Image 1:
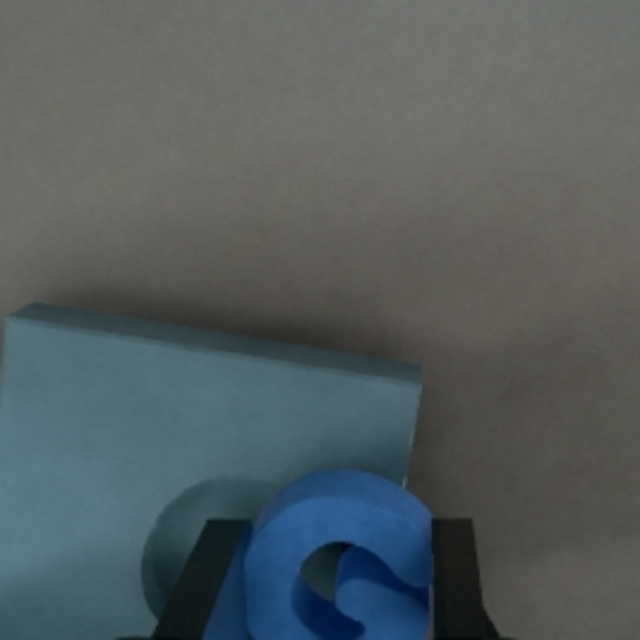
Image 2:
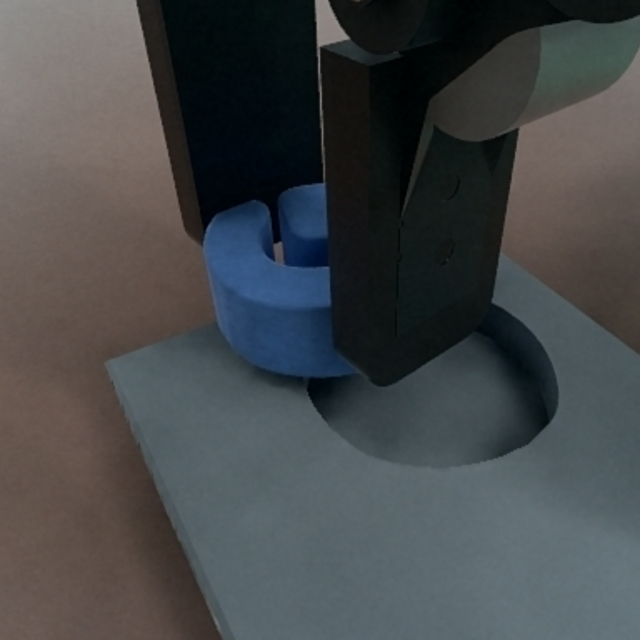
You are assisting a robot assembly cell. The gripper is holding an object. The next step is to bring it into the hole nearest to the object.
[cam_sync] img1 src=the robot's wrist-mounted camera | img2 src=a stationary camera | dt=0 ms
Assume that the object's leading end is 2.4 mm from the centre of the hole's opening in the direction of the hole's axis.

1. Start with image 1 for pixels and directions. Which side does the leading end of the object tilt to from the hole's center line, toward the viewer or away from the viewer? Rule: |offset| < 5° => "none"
none
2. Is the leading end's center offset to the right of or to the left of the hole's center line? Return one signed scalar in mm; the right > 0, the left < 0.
+15.9
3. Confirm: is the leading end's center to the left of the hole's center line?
no
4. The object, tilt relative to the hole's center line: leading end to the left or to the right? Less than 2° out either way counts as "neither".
neither
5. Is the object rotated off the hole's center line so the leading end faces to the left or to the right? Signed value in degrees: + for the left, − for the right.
+1
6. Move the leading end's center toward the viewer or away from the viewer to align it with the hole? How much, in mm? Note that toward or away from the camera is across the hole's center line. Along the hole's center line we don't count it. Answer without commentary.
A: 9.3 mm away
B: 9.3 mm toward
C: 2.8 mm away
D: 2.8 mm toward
A
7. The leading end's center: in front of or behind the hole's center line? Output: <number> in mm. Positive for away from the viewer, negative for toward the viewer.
-9.3
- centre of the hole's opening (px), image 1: (242, 569)
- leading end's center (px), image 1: (343, 552)
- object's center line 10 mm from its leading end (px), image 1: (339, 581)
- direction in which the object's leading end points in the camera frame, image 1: [0.05, -0.17, 0.98]
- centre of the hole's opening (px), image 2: (426, 367)
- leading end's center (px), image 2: (321, 306)
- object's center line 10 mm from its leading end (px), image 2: (318, 249)
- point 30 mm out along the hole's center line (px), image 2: (439, 169)
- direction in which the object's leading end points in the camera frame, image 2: [-0.01, 0.76, 0.65]
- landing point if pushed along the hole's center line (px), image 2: (322, 318)
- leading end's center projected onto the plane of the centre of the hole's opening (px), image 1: (344, 546)
